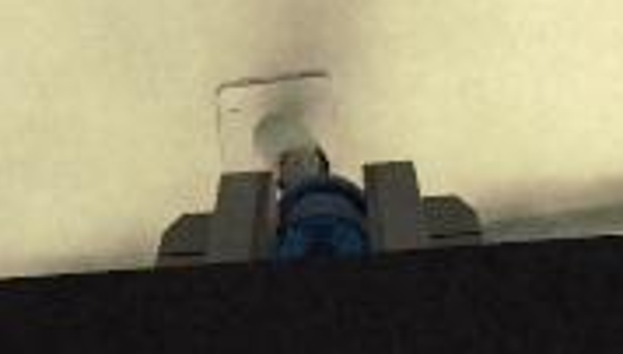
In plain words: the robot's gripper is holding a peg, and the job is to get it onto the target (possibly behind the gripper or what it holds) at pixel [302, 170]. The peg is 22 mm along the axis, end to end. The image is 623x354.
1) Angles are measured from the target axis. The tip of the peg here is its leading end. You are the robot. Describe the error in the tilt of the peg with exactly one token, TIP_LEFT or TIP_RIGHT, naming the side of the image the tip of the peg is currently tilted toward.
TIP_RIGHT
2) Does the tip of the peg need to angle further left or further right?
Further left
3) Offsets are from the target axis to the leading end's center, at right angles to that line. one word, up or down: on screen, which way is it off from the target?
down
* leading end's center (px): (323, 220)
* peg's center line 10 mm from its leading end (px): (323, 248)
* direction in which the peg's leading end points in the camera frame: [-0.02, -0.19, 0.98]
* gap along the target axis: 3 mm
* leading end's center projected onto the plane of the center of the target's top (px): (318, 212)
